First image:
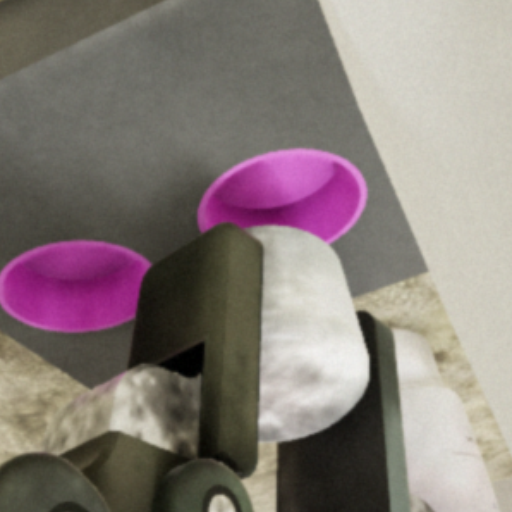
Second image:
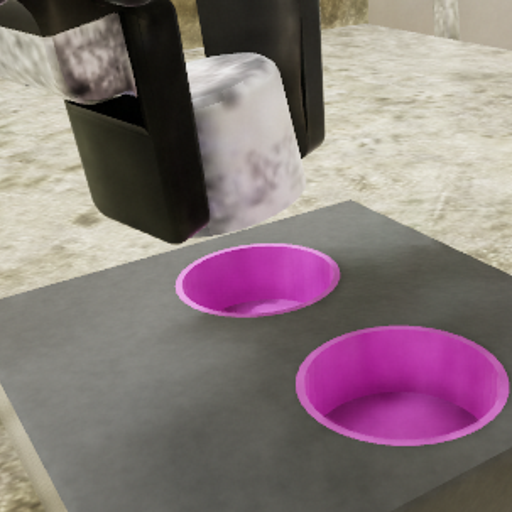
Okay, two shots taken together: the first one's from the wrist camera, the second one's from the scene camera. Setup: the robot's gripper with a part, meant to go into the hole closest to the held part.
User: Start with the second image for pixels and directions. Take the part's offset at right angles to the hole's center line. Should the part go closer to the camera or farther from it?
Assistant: Farther
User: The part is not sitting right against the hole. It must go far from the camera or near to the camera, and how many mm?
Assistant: Far from the camera, by 7.8 mm.
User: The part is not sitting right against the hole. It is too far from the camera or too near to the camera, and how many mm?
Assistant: Too near to the camera, by 7.8 mm.
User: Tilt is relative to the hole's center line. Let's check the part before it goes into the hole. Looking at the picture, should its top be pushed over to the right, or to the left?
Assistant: Right
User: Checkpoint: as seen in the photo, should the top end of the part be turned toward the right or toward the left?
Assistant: right
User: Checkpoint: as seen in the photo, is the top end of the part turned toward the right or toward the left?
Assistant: left
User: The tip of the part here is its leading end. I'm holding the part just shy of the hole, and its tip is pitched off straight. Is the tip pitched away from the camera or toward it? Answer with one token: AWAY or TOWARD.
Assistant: AWAY
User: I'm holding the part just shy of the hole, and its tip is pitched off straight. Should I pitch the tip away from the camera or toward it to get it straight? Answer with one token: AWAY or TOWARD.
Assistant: TOWARD
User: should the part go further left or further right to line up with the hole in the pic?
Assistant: further right
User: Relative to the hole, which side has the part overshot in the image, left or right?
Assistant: Left
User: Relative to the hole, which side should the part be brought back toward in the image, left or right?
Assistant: Right
